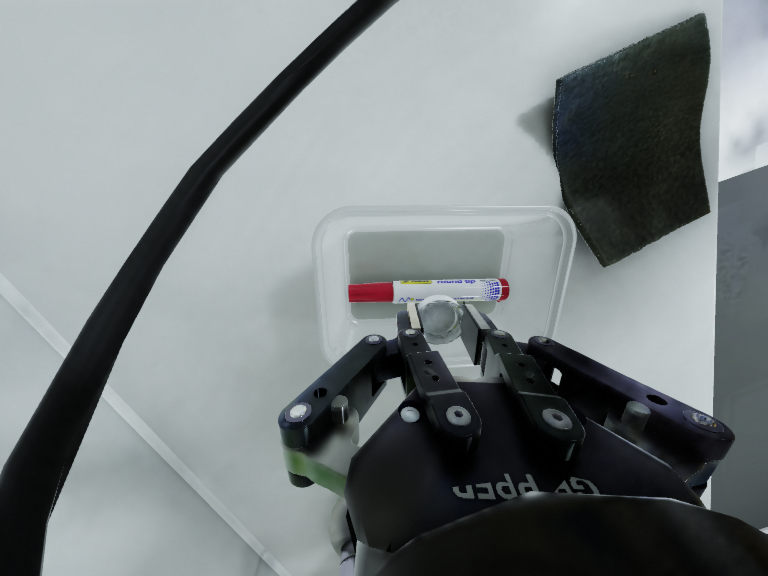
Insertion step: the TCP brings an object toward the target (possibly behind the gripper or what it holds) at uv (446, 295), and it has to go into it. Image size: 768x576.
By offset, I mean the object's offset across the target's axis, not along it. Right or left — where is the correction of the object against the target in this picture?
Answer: Right

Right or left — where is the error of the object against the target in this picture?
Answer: Left

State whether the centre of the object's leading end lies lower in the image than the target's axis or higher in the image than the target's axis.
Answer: lower

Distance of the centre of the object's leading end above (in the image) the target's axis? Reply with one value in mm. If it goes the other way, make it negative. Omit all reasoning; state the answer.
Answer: -13.2
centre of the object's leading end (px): (437, 316)
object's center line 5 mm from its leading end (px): (438, 319)
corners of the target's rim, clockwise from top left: (313, 211), (579, 210), (547, 359), (327, 372)
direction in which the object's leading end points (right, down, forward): [0.03, -0.33, 0.94]
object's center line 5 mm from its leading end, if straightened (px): (439, 319)
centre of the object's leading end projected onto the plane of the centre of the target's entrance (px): (435, 314)
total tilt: 7°
